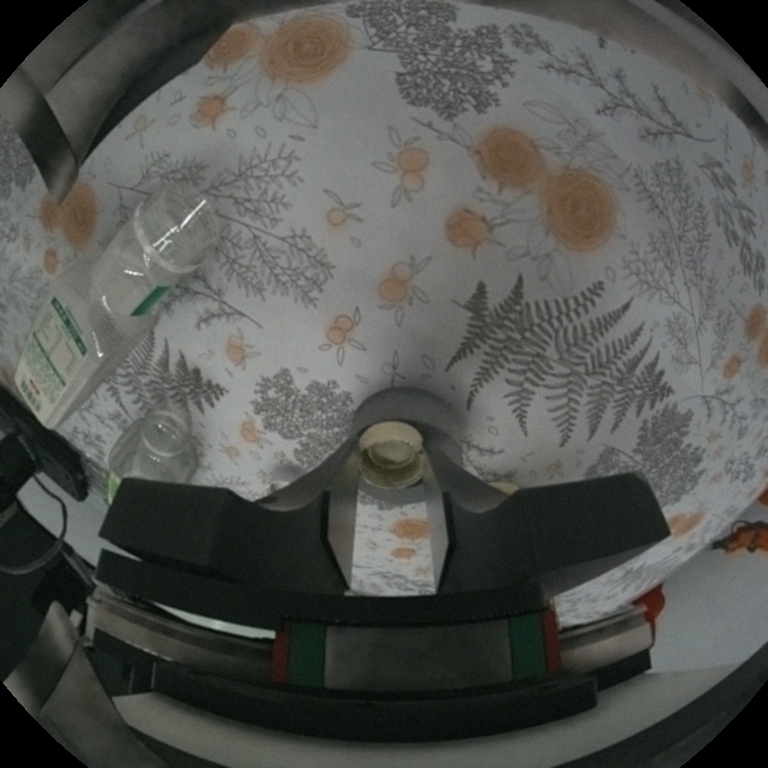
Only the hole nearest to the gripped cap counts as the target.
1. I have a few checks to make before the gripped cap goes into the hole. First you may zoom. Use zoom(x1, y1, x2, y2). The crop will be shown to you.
zoom(290, 280, 510, 500)
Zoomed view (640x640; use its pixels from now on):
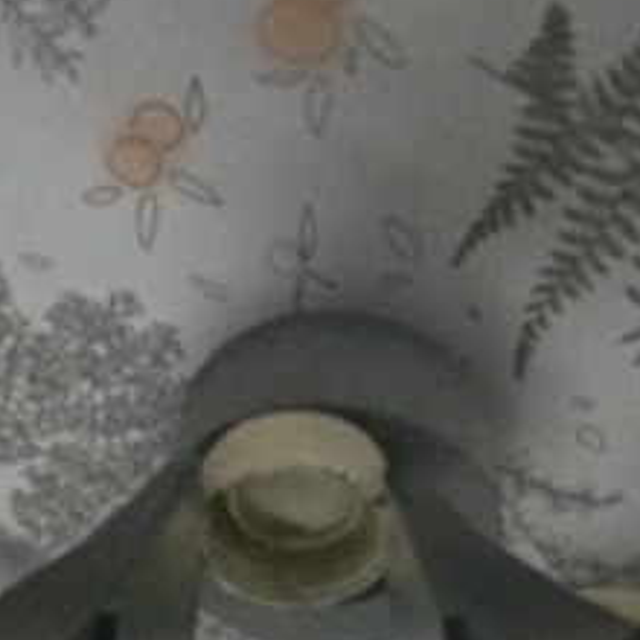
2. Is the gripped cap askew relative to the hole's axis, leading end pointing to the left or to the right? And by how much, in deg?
Left, 3.1°
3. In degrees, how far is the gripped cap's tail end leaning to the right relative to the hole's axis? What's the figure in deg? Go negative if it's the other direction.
3.1
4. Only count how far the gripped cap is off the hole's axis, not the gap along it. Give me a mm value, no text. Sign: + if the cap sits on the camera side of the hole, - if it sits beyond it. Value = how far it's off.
19.0
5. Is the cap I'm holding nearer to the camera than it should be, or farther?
It's nearer than it should be.
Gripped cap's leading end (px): [295, 484]
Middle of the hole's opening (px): [326, 545]
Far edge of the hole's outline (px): [320, 605]
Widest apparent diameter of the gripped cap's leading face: 187 px
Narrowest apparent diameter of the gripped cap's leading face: 140 px
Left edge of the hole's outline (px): [234, 538]
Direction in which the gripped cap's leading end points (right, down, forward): [0.03, -0.51, 0.86]
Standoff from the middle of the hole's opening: 5.5 mm
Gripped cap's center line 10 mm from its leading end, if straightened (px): [291, 527]
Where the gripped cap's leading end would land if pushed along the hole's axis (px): [297, 462]
